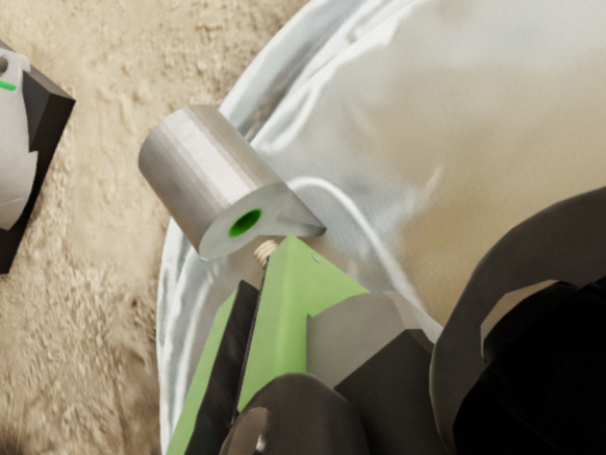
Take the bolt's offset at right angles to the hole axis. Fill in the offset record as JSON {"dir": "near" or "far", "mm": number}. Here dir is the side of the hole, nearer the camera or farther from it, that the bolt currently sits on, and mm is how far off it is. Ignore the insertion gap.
{"dir": "near", "mm": 4.3}
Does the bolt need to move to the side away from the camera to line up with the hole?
Yes
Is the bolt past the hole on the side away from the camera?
No
